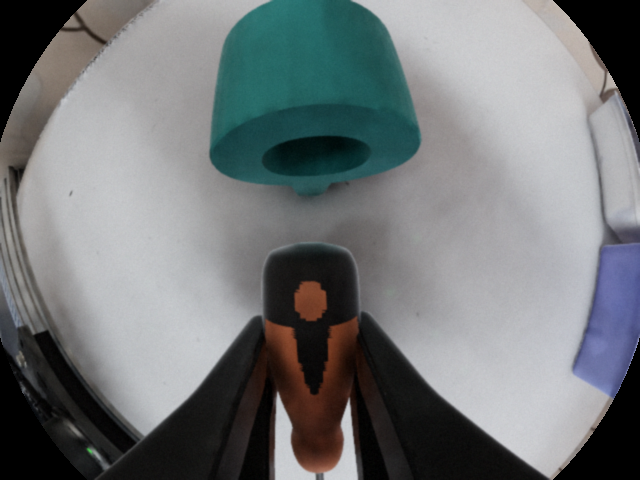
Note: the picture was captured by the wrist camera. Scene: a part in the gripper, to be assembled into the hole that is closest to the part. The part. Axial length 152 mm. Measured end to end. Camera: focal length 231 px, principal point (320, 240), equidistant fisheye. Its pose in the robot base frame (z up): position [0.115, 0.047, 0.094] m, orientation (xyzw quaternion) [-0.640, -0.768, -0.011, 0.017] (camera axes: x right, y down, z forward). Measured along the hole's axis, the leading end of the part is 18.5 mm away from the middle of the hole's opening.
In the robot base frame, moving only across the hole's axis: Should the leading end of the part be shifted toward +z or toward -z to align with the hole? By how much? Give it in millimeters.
2.7 mm +z
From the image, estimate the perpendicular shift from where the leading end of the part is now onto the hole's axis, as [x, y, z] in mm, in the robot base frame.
[-0.8, 3.0, 2.7]
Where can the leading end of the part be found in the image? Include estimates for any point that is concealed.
(309, 243)
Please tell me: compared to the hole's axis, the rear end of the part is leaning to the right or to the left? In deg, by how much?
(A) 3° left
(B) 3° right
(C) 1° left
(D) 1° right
A
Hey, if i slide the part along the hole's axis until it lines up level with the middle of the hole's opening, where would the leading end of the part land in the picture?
(303, 165)
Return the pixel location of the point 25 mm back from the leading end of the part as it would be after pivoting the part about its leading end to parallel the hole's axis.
(318, 344)
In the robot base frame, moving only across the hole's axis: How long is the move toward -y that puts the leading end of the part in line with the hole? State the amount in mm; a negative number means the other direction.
-3.0
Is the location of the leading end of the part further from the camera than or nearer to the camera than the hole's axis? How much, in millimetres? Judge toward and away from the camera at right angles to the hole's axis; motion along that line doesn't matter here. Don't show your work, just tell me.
2.6 mm further
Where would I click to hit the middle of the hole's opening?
(316, 160)
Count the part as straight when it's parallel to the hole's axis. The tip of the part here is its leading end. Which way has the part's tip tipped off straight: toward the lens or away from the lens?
Toward the lens, by 4°.
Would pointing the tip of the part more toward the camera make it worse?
Yes
